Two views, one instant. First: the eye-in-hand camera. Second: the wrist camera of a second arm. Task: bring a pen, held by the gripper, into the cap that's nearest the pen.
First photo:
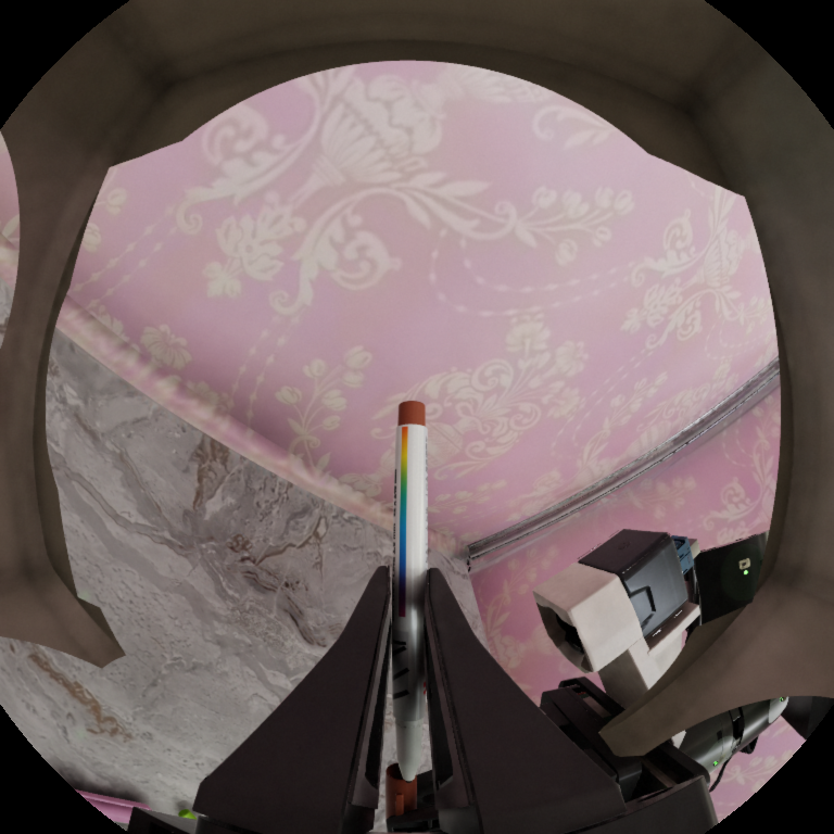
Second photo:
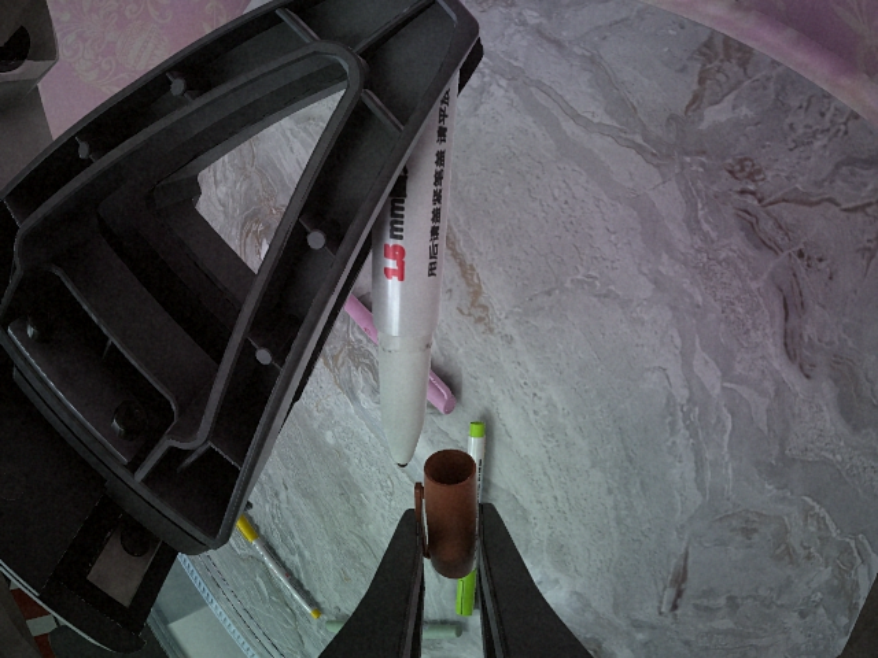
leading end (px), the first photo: [408, 782]
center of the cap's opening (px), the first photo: [400, 771]
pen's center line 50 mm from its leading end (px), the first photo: [409, 664]
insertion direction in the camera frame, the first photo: [-0.02, 0.98, -0.22]
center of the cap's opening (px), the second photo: [450, 466]
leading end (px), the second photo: [402, 466]
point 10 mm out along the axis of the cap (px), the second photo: [449, 431]
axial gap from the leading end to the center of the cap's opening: 3 mm
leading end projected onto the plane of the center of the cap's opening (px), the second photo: [403, 475]
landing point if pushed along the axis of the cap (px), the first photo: [408, 787]

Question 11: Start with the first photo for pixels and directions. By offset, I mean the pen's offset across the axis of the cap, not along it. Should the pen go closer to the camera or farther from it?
Farther

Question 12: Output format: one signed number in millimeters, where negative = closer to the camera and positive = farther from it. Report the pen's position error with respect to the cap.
-9

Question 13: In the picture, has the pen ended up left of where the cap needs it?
No

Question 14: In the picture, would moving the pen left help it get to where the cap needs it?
Yes

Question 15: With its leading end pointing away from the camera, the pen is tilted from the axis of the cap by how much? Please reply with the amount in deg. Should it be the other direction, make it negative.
-6

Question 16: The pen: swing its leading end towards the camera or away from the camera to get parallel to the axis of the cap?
away
